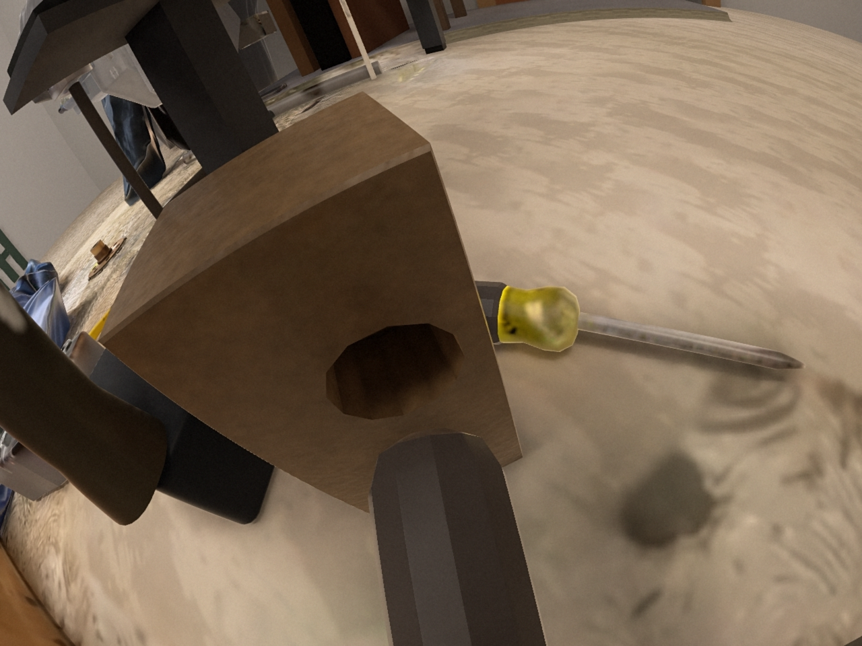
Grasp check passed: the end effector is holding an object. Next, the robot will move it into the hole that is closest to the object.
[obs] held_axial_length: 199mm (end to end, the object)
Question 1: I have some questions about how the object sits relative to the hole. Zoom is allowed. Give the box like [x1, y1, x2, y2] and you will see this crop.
[240, 126, 760, 646]
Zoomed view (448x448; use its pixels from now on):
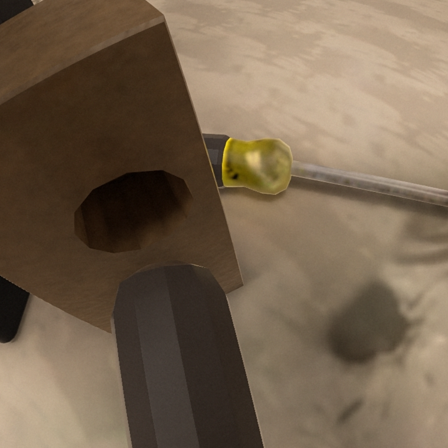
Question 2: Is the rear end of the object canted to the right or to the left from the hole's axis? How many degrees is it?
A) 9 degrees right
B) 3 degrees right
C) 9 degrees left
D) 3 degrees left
C
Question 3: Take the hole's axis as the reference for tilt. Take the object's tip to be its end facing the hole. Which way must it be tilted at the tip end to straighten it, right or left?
left
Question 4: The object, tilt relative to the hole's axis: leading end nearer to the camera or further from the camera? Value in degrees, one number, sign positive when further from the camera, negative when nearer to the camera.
-4
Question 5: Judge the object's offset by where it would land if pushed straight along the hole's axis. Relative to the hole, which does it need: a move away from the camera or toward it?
toward
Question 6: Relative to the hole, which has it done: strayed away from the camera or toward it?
away
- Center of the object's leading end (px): (161, 271)
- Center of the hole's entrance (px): (135, 216)
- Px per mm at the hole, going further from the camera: 3.0
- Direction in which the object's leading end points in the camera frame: [-0.18, -0.75, 0.64]
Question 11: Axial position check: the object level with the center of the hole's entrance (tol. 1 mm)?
No
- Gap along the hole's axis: 9 mm
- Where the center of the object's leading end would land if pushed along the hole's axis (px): (148, 238)
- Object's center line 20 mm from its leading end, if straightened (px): (196, 359)
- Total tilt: 10 degrees
